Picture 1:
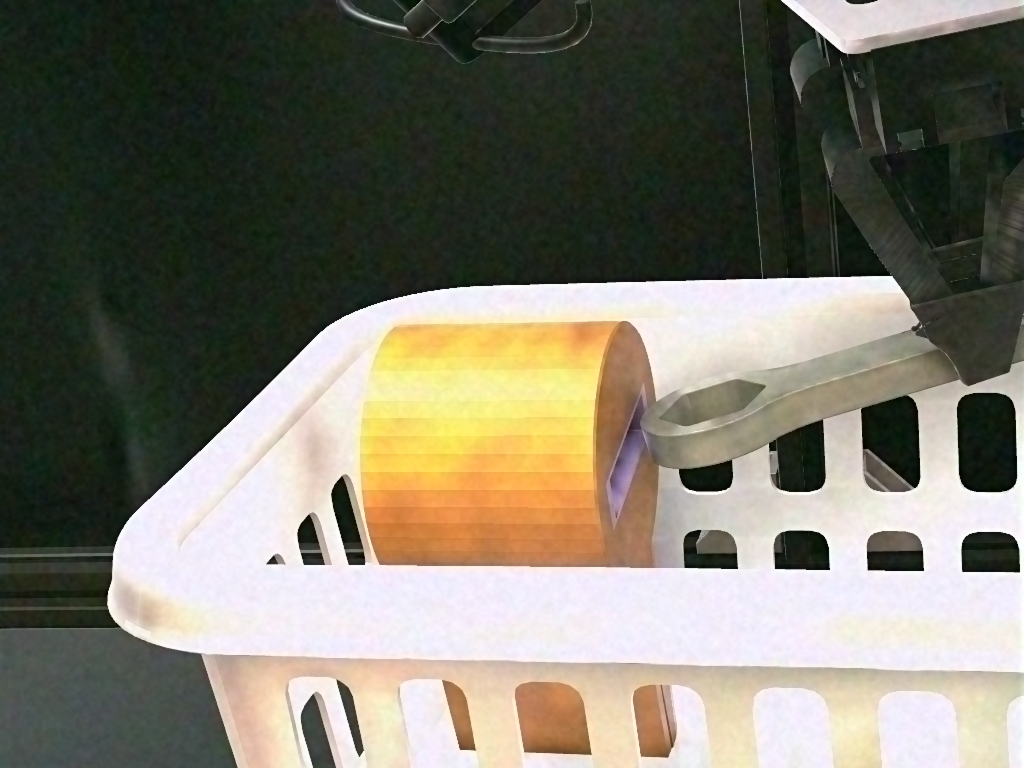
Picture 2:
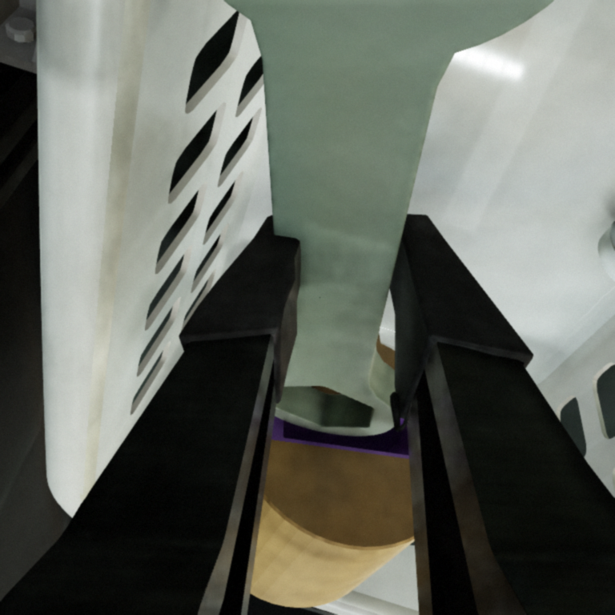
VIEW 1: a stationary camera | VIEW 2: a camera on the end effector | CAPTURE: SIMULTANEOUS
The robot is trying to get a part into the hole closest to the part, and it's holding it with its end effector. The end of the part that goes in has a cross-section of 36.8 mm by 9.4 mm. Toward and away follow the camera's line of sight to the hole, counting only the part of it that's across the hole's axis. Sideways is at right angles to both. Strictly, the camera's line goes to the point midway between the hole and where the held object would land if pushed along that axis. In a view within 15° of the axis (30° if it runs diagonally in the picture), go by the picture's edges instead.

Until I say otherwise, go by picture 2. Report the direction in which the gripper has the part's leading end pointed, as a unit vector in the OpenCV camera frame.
[-0.02, 0.47, 0.88]

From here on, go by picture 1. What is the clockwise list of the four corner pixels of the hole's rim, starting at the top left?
(641, 393), (647, 431), (616, 518), (609, 479)

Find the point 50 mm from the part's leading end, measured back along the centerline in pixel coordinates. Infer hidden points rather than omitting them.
(841, 382)

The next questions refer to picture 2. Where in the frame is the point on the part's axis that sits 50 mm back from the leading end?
(331, 334)

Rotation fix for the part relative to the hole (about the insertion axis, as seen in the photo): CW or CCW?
CCW

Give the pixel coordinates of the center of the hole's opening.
(351, 428)

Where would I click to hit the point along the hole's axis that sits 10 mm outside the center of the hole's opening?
(364, 411)

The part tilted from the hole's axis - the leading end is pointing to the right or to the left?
right

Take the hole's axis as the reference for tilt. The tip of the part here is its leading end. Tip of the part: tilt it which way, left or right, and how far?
8° to the left

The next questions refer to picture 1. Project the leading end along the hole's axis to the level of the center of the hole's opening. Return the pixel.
(637, 439)

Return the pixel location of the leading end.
(645, 439)

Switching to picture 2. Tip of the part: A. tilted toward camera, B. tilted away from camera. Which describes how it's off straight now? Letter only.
B

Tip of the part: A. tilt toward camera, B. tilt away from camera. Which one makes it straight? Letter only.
A

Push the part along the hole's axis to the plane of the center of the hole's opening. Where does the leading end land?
(320, 419)

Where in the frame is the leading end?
(322, 415)

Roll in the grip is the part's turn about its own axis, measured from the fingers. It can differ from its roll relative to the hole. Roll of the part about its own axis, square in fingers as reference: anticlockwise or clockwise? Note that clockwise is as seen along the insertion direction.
clockwise

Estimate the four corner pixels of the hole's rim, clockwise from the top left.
(284, 400), (415, 420), (418, 456), (283, 437)

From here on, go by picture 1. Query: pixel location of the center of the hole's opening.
(629, 454)
